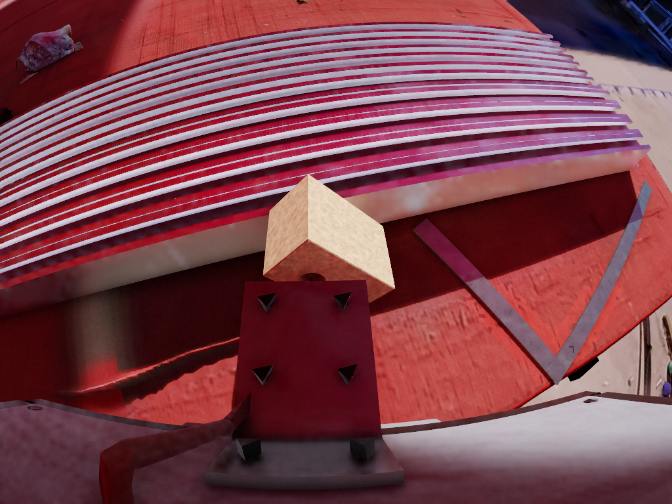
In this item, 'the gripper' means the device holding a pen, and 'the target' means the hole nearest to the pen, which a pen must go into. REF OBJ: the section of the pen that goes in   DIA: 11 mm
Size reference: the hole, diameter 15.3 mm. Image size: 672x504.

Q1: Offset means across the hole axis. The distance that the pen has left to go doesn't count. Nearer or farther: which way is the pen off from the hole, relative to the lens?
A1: Nearer

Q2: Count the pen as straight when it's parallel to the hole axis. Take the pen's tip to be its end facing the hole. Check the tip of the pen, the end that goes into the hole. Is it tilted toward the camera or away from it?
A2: Toward the camera

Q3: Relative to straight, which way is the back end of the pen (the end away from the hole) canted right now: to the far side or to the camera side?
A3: Far side

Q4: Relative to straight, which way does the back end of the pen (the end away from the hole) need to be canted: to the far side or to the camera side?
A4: Camera side
